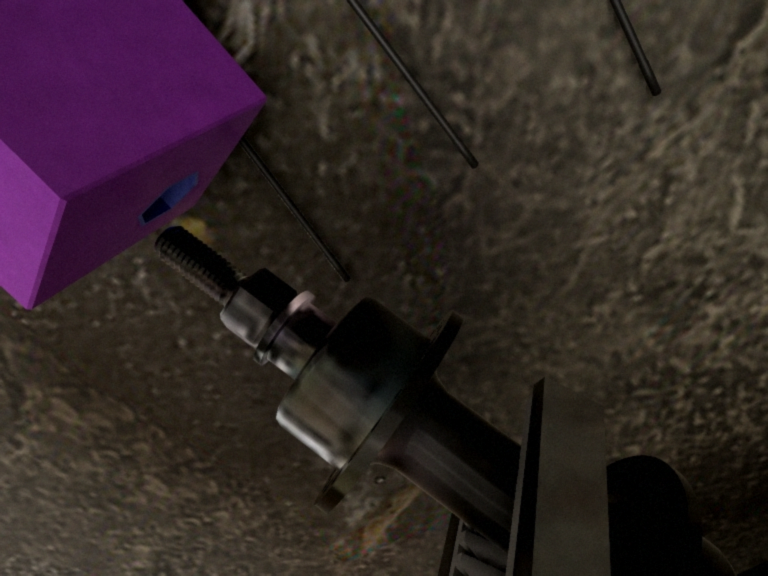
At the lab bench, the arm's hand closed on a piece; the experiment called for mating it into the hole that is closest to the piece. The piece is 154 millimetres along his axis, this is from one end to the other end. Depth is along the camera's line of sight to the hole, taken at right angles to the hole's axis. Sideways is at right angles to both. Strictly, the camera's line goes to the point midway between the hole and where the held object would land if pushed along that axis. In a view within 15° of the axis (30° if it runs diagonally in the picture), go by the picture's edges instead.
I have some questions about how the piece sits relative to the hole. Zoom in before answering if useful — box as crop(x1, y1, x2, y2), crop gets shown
crop(30, 70, 420, 460)
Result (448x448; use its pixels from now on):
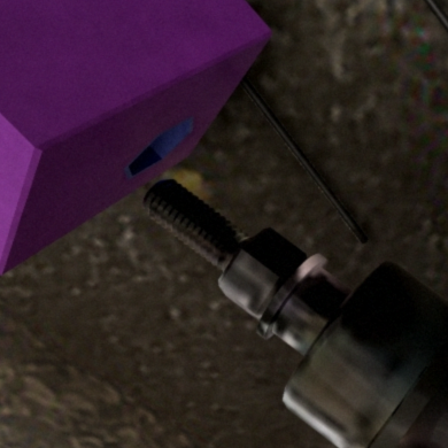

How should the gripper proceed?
Swing the piece's tail end 9 deg to the left and 17 deg further from the camera, pivoting on its leading end. Shift the piece 5.9 mm to the right and 5.5 mm further from the camera. Then slide it straight in.

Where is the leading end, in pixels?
(156, 194)

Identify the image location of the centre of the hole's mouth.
(160, 148)

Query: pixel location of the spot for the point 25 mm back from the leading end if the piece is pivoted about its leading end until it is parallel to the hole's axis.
(260, 299)

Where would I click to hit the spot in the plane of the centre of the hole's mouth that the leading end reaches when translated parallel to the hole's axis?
(127, 164)

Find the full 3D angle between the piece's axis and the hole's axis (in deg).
19 deg

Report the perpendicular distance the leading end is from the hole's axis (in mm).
8.1 mm
